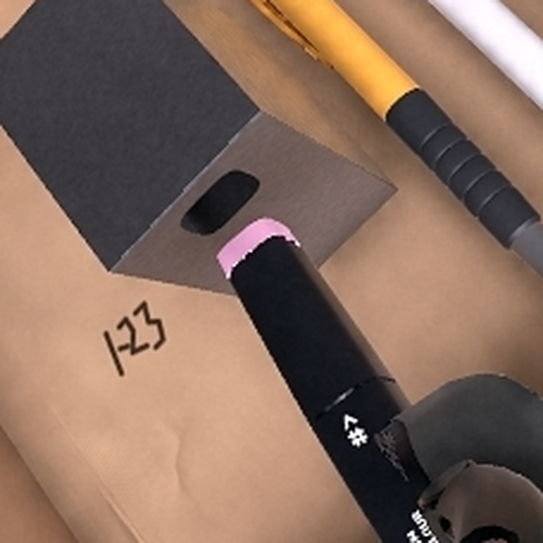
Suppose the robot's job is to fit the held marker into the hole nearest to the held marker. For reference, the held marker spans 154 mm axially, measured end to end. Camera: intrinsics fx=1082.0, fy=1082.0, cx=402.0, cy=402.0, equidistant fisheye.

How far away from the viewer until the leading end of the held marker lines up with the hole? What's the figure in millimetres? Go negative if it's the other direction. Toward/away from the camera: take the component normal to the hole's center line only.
+3.5
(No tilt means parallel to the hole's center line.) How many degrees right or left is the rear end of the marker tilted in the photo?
7° left.
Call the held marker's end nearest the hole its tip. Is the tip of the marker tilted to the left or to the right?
The tip is tilted to the right.
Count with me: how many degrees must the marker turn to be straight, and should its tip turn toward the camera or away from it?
4 degrees, toward the camera.
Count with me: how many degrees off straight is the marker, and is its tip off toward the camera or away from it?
4 degrees, away from the camera.
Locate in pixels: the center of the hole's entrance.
(220, 203)
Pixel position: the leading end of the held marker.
(251, 240)
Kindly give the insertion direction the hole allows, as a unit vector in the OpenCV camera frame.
[-0.63, -0.75, 0.20]
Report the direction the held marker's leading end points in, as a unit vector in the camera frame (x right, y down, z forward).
[-0.52, -0.81, 0.27]
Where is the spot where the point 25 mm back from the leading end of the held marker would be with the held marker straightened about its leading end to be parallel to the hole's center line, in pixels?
(335, 342)
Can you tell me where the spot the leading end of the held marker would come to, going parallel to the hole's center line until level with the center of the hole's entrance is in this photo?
(215, 197)
